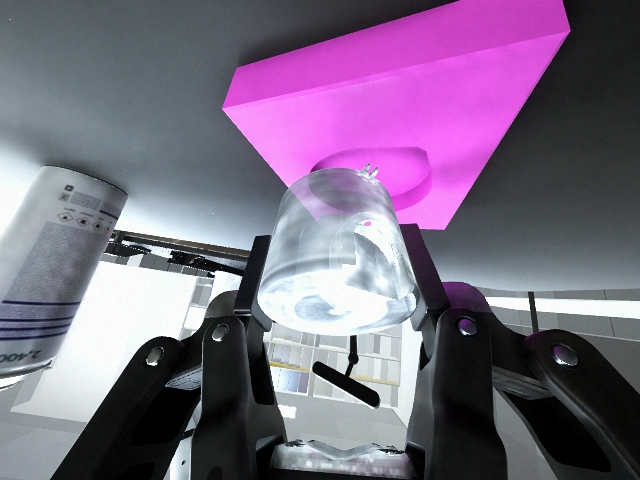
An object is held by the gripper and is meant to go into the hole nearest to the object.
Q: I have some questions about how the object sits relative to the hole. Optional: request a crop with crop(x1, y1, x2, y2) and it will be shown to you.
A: crop(200, 20, 530, 350)
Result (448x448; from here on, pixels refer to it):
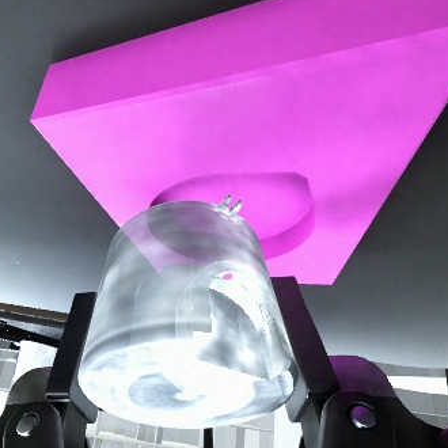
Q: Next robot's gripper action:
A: Tilt the object's rear end 8.2° left and 25.0° to the far side, pivoting on its leading end. Move the object 14.4 mm right and 4.4 mm to the near side. Then push it straight in.
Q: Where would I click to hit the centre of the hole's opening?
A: [229, 227]
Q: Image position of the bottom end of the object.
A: [186, 266]
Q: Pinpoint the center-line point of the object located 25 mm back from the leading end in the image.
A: [188, 317]
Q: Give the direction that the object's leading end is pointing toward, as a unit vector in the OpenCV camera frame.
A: [0.03, -0.75, 0.66]
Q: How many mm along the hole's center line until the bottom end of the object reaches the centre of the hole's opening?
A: 15.4 mm
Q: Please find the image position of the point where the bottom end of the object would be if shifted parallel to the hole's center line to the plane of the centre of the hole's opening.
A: [191, 230]
